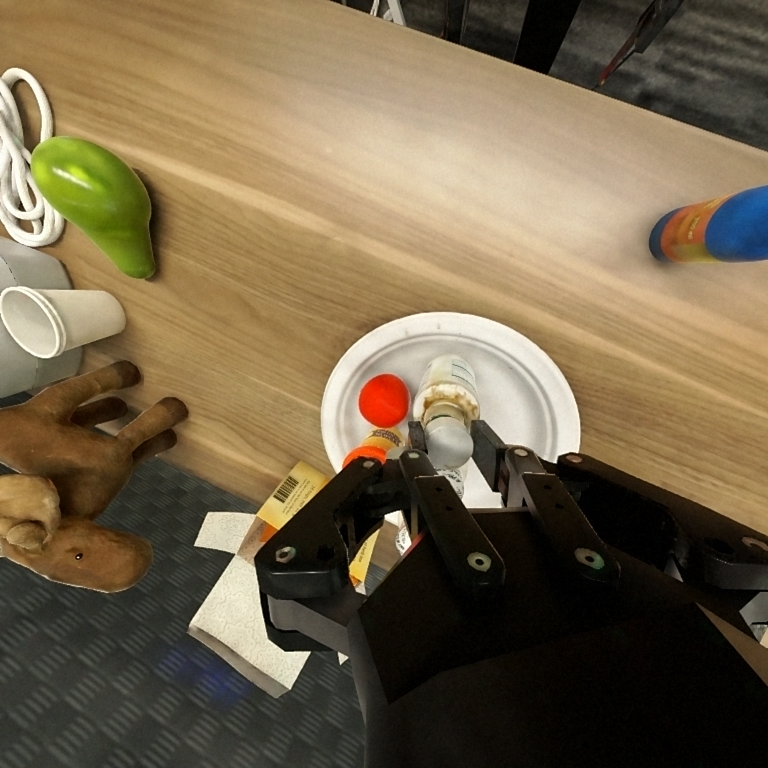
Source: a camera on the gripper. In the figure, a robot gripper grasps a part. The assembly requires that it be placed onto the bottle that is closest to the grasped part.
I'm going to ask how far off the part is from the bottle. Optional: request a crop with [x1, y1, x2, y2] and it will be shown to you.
[390, 360, 490, 460]
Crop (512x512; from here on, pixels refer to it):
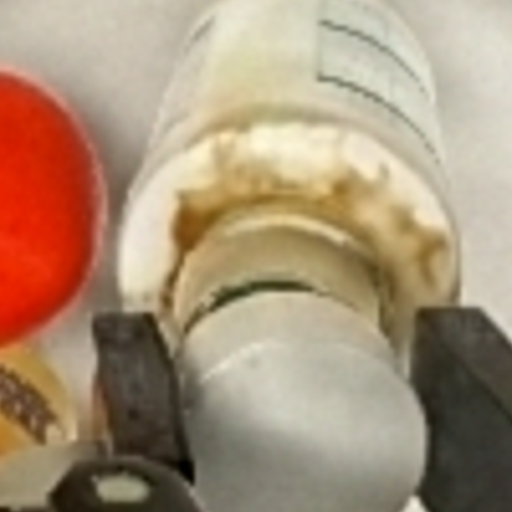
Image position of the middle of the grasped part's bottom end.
(278, 405)
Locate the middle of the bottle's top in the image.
(277, 357)
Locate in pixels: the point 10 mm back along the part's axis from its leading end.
(299, 448)
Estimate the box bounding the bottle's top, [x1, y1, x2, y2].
[181, 271, 375, 440]
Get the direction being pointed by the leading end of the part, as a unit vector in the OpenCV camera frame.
[-0.02, -0.27, 0.96]
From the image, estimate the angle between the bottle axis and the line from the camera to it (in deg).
29.3°
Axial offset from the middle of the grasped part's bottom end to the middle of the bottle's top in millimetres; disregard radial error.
5 mm
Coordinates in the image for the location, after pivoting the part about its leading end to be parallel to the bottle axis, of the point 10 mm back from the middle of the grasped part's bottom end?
(274, 455)
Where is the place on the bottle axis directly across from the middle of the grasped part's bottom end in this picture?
(274, 381)
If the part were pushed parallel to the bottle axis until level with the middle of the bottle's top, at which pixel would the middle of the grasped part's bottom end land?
(281, 380)
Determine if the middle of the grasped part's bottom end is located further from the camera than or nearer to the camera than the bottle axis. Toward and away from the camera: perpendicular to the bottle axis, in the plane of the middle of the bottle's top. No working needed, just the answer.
Further
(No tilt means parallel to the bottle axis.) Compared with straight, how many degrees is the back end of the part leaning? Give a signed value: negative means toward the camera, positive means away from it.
-6.2°
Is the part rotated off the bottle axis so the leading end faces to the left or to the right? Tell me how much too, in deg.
Left, 14.2°
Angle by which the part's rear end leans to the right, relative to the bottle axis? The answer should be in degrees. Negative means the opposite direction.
14.2
